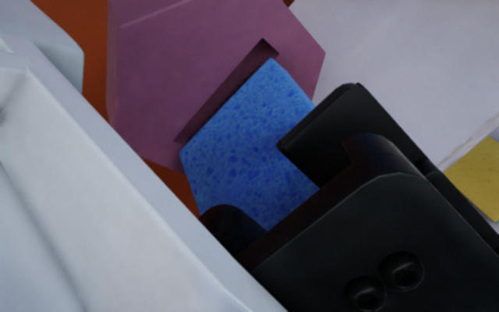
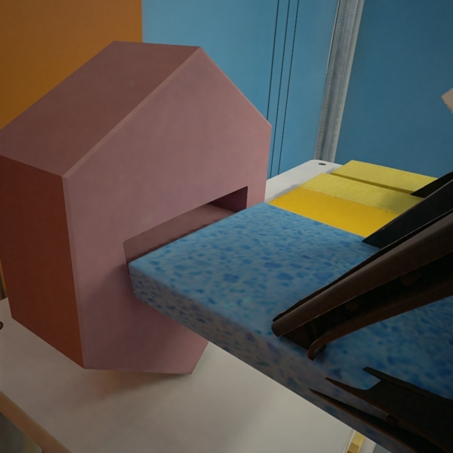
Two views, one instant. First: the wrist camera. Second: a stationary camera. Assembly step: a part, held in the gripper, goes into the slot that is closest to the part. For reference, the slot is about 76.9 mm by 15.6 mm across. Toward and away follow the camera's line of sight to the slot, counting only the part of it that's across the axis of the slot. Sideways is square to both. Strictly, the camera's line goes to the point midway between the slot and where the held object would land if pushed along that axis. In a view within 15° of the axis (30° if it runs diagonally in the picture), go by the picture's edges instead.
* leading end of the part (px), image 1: (228, 112)
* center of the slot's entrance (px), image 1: (224, 98)
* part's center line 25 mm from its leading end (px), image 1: (244, 141)
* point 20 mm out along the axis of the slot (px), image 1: (236, 118)
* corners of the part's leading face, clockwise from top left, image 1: (269, 55), (284, 69), (196, 158), (177, 150)
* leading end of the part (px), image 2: (204, 241)
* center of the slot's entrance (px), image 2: (196, 225)
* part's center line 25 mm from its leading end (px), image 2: (256, 265)
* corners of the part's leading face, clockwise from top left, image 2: (128, 259), (259, 200), (256, 229), (129, 297)
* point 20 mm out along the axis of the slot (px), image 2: (238, 239)
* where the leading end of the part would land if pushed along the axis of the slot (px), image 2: (191, 236)
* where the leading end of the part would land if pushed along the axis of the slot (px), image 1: (224, 105)

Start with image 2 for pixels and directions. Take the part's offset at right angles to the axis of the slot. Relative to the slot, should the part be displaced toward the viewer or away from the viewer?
Away from the viewer

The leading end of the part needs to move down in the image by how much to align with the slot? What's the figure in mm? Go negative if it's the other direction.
-5.1

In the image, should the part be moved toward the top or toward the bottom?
Top

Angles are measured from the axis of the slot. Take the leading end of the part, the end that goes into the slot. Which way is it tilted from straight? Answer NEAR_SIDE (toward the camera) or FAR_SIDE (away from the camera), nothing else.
FAR_SIDE

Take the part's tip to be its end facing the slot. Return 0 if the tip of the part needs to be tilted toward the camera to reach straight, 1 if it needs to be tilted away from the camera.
0

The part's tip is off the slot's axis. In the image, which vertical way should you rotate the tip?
Down
